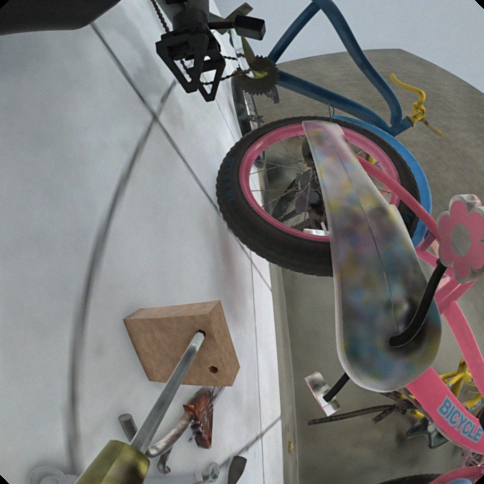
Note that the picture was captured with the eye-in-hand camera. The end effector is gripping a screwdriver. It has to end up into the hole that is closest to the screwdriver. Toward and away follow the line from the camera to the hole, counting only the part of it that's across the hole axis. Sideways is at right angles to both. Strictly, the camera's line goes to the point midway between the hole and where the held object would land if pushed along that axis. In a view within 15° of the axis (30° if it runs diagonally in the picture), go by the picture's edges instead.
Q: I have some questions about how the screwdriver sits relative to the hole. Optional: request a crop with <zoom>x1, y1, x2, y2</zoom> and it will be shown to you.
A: <zoom>120, 290, 220, 390</zoom>
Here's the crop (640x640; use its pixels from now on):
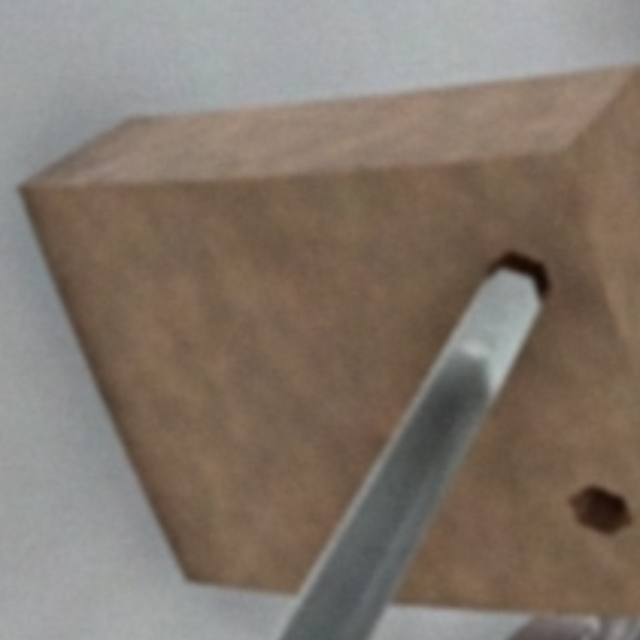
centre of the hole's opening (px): [519, 281]
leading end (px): [511, 294]
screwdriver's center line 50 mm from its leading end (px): [366, 584]
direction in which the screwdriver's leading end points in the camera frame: [0.06, -0.09, 0.99]
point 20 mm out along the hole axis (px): [440, 376]
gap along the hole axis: 2.9 mm
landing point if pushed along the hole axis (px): [522, 281]

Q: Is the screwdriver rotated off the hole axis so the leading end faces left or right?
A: left

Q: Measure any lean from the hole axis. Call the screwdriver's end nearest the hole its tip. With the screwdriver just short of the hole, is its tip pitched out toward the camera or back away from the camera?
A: Back away from the camera
